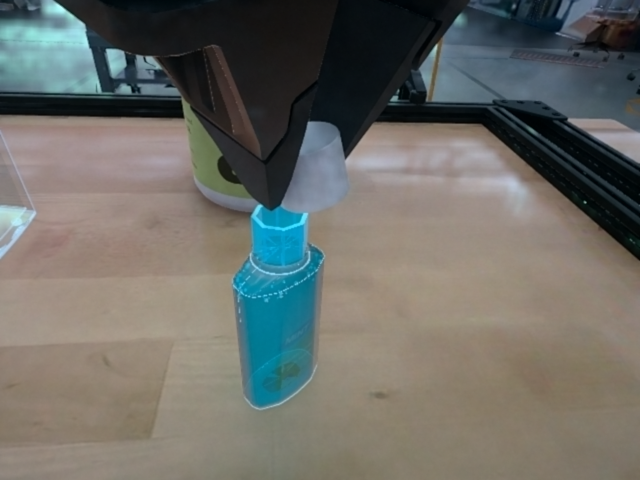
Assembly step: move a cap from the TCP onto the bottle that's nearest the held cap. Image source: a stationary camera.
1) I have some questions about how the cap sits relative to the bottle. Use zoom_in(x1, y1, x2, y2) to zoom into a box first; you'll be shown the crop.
zoom_in(230, 100, 400, 270)
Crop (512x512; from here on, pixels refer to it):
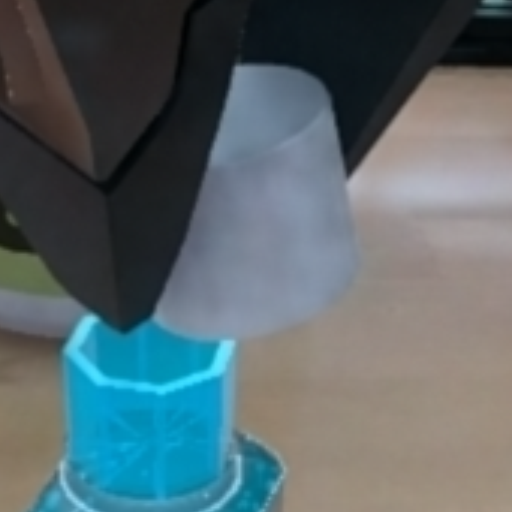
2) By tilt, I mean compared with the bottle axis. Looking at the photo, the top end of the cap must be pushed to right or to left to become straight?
right
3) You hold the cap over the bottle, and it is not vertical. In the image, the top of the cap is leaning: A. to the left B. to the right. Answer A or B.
A
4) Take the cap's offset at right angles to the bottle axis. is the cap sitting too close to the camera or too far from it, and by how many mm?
too far from the camera, 2 mm
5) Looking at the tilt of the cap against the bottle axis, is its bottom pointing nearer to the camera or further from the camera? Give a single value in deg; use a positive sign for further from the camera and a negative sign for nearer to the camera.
2
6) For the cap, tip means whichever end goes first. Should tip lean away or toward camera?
toward
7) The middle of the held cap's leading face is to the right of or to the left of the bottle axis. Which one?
right
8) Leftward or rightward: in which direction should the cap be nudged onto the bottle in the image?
Leftward
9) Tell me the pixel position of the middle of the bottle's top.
[150, 344]
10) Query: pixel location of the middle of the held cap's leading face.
[251, 275]
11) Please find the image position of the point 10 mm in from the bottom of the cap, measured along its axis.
[231, 190]
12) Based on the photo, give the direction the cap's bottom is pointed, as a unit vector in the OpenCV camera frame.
[0.19, 0.77, 0.62]
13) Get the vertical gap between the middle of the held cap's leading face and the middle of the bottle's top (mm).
7
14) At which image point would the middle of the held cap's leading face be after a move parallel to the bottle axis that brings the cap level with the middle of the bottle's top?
[248, 335]
